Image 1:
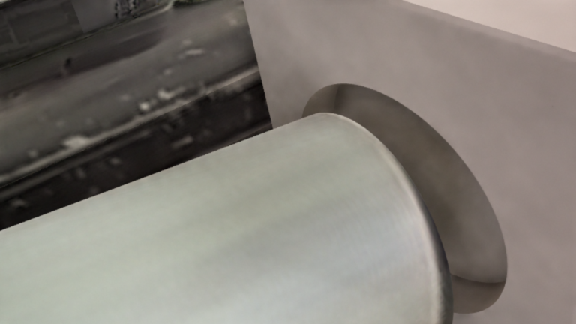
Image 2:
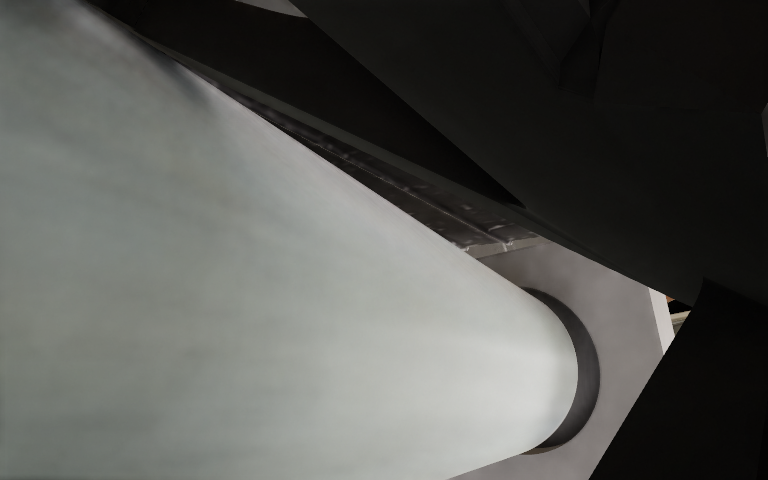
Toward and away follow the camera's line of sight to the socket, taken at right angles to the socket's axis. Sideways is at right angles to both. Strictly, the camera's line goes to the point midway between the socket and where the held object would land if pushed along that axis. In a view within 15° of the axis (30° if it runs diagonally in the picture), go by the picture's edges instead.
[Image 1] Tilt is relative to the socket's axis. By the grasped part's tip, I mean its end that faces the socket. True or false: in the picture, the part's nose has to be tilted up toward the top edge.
True
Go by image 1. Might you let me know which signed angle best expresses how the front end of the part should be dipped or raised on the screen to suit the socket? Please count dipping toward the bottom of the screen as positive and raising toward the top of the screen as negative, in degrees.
-11°
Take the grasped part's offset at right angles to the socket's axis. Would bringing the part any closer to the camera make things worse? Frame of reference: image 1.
No
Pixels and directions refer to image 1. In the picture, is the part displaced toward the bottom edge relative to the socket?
Yes
